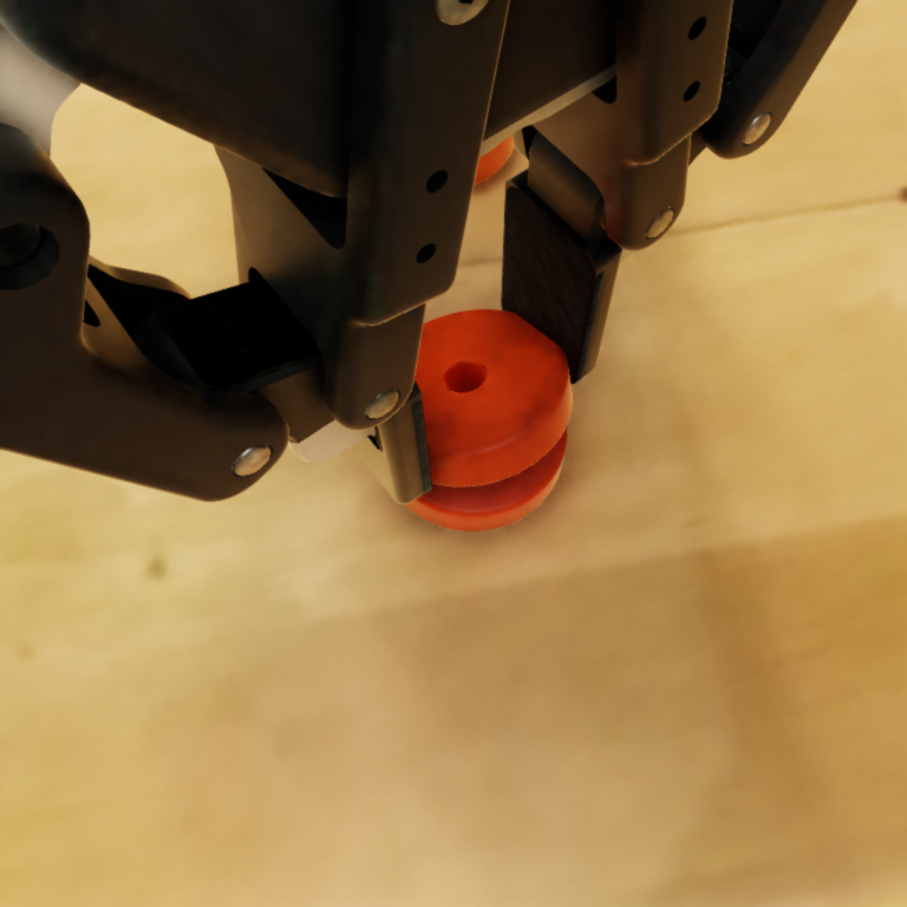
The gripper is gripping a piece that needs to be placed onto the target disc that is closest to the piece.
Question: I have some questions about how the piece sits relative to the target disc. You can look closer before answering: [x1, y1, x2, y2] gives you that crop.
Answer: [280, 280, 590, 590]
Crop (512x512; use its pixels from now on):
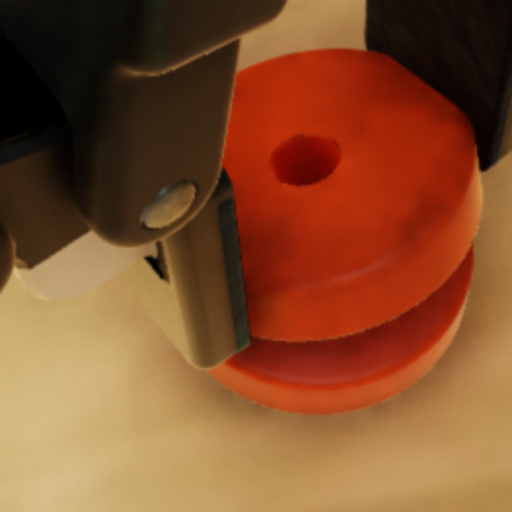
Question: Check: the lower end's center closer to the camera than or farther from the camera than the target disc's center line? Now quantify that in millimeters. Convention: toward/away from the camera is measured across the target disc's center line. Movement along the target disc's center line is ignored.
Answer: 0.1 mm farther
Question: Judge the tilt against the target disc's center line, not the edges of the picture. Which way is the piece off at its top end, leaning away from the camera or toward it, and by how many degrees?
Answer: Away from the camera, 13.2°
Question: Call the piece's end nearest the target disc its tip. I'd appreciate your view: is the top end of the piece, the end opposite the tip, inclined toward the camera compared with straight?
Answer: No
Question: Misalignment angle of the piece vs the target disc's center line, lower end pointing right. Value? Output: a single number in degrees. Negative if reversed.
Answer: +11.3
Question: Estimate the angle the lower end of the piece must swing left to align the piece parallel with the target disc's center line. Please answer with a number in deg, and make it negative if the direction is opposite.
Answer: +11.3
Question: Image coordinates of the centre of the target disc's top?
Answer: (317, 242)
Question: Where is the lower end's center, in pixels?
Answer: (320, 215)
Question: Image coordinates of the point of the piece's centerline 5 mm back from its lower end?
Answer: (312, 185)
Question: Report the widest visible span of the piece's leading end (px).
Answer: 324
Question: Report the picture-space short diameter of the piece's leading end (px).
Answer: 236
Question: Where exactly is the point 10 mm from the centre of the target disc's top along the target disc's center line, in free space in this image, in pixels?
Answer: (318, 200)
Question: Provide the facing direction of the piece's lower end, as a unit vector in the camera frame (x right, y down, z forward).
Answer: [0.20, 0.63, 0.75]
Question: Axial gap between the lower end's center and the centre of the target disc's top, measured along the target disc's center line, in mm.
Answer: 6.4 mm
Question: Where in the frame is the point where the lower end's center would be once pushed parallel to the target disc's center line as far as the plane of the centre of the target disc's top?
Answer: (319, 241)
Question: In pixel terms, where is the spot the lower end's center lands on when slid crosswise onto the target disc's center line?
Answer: (318, 215)
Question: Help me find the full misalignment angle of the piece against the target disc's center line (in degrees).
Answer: 17.4
